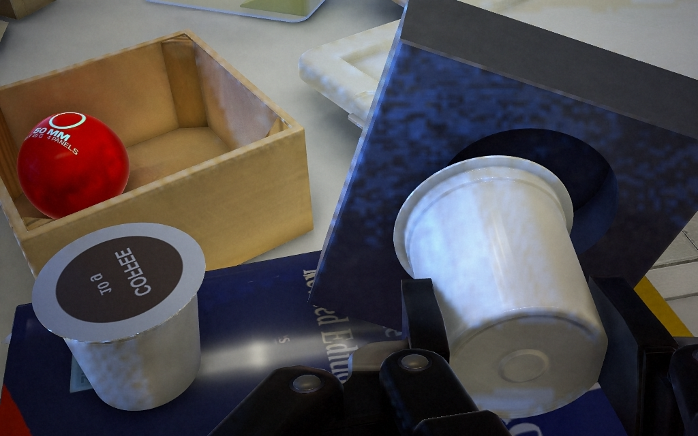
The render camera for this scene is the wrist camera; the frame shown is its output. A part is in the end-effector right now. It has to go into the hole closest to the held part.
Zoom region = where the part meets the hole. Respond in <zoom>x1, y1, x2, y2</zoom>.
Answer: <zoom>278, 16, 698, 436</zoom>
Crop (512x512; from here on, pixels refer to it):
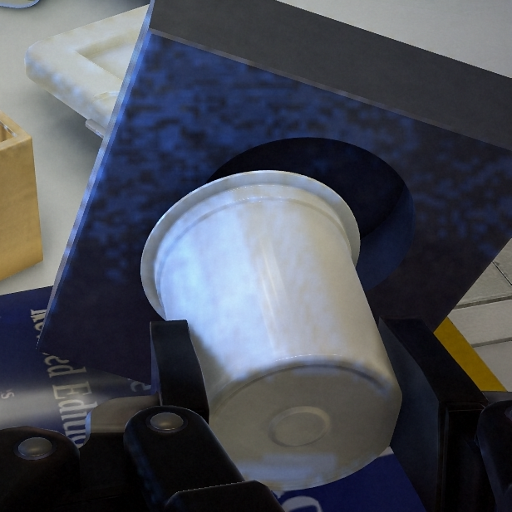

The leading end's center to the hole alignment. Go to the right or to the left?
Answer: Right

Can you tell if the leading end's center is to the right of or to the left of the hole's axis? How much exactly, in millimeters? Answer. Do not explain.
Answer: Left, 11 mm
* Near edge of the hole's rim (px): (302, 137)

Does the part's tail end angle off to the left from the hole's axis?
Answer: No

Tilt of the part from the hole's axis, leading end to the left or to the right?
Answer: Left
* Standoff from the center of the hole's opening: 12 mm
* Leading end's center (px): (249, 261)
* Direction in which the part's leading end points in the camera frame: [-0.04, -0.63, 0.77]
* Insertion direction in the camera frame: [0.16, -0.65, 0.74]
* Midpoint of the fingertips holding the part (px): (279, 360)
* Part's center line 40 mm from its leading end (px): (290, 401)
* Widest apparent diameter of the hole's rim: 225 px
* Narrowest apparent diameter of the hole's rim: 170 px
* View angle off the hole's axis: 40 deg
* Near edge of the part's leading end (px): (247, 171)
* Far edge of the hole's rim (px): (298, 308)
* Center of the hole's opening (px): (300, 229)
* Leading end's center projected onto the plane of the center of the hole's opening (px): (250, 227)
